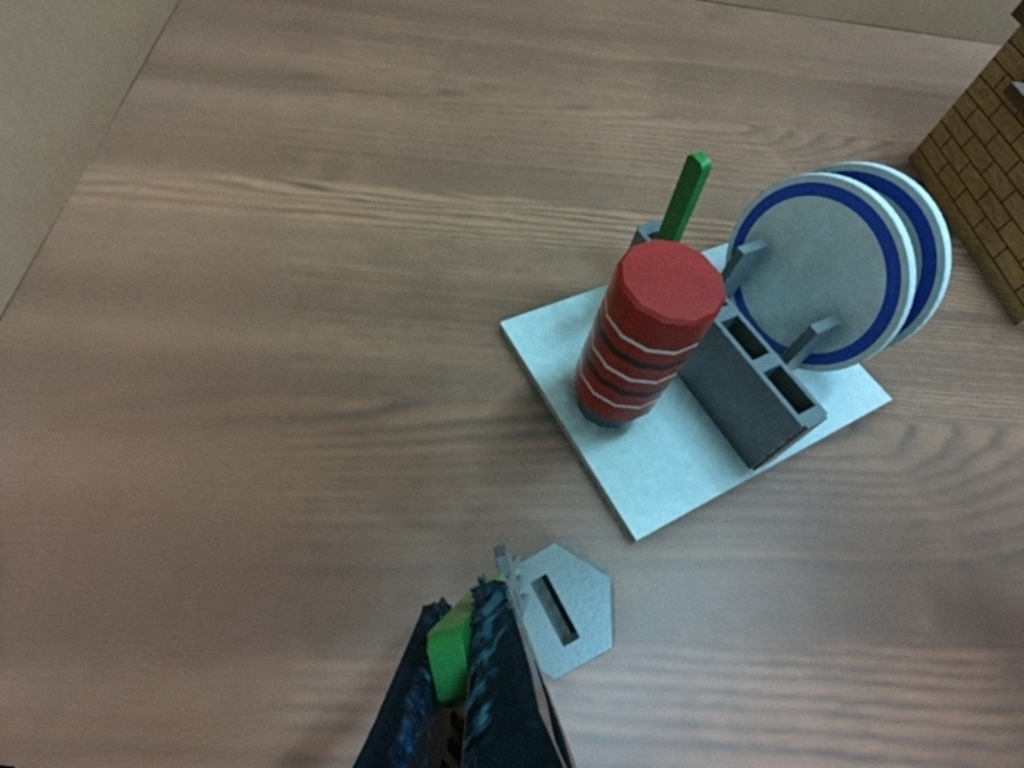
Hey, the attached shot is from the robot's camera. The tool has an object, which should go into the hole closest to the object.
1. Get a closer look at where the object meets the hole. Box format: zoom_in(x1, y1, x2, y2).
zoom_in(430, 480, 660, 710)
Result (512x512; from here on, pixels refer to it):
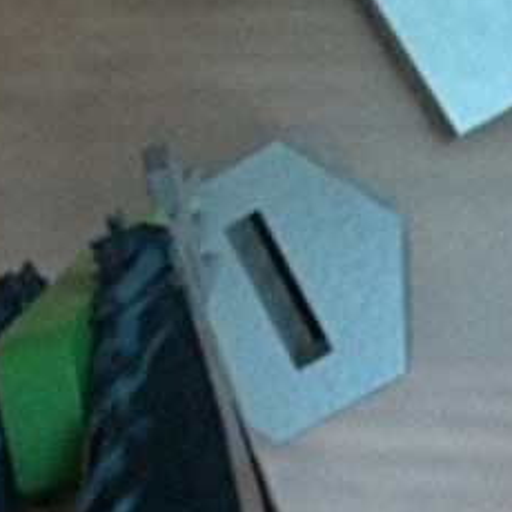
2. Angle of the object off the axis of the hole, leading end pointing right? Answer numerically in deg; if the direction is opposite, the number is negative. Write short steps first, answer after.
Leading end at (193, 197)
50 mm back along its center line: (155, 255)
If it were straight, that would be at (112, 223)
The difference has a component of 42.3 px right
At about 8.04 px/mm, that's 42.3 / 8.04 = 5.3 mm
Its back end leans asin(5.3 / 50) = 6° that way, so its leading end points left
=> -6
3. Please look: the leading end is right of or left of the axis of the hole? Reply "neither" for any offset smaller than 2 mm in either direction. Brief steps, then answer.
Leading end at (193, 197), hole at (277, 288)
Gap along the axis ≈ 20.2 mm
Pushed straight in, it lands at (216, 189)
Its miss has a component of 59.6 px left
Scale that way ≈ 5.75 px/mm
Offset = 59.6 / 5.75 = 10.4 mm
=> Left
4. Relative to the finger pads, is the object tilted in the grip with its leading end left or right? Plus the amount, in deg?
0°
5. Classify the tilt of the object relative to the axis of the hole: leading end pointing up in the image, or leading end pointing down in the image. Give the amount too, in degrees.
Up, 4°
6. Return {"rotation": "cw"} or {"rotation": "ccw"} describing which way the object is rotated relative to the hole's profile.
{"rotation": "cw"}
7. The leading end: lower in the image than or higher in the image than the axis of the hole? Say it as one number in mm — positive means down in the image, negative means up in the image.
-15.9
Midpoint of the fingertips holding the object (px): (84, 270)
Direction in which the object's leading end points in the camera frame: [0.10, 0.18, 0.98]
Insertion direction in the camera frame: [0.21, 0.25, 0.95]
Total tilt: 7°
